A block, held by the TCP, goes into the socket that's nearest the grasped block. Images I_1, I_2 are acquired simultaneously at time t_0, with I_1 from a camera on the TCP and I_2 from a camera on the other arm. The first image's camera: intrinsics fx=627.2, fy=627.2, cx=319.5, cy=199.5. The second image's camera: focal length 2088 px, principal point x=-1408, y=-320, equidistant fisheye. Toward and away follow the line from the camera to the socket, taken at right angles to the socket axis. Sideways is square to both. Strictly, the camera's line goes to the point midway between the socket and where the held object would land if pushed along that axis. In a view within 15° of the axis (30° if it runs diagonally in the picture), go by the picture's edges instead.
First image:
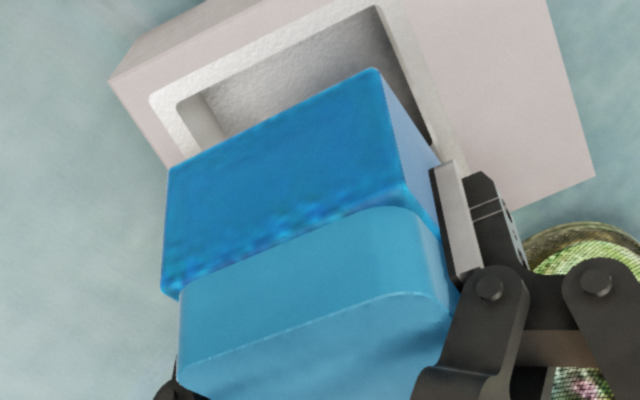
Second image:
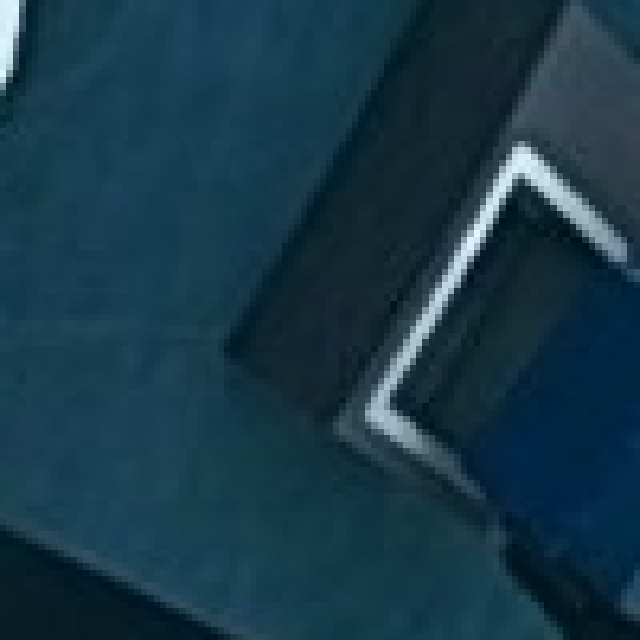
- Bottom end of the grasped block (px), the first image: x=323, y=182
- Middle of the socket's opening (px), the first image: x=322, y=148
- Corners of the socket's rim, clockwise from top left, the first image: x=172, y=104, x=378, y=1, x=457, y=188, x=277, y=267
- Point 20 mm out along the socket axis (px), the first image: x=327, y=178
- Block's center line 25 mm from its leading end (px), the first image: x=333, y=255
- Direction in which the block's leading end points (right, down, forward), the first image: [-0.10, -0.78, 0.61]
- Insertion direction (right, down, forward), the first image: [-0.06, -0.49, 0.87]
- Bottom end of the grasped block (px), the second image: x=553, y=366
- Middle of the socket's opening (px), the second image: x=505, y=331
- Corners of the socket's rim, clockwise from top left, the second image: x=518, y=170, x=613, y=261, x=487, y=478, x=384, y=403
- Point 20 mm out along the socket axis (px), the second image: x=553, y=360
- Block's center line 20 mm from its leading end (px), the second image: x=604, y=412
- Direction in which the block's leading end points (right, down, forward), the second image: [-0.20, -0.42, 0.88]
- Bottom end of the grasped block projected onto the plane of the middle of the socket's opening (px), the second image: x=502, y=335
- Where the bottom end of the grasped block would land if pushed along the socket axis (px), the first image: x=319, y=150
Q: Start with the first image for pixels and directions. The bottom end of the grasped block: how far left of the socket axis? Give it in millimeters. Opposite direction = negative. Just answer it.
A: 1.1
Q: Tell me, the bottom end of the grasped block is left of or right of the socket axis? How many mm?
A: 1.1 mm left
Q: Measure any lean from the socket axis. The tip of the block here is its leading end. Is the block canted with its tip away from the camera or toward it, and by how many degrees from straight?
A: Tip toward the camera, 22°
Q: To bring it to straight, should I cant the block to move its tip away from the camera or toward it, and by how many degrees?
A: Tip away from the camera, 22°
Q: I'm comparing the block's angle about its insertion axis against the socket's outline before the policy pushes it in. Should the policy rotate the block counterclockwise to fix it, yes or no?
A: No.
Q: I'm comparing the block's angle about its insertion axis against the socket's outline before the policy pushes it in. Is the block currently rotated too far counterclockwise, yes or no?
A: Yes.
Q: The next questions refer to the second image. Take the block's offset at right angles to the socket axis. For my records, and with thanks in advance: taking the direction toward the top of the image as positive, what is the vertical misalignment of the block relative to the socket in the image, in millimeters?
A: -1.2 mm
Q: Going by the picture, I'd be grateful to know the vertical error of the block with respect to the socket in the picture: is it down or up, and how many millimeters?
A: Down, 1.2 mm
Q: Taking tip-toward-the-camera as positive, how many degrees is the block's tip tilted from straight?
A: 21 degrees
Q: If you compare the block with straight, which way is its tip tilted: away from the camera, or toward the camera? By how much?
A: Toward the camera, 21 degrees
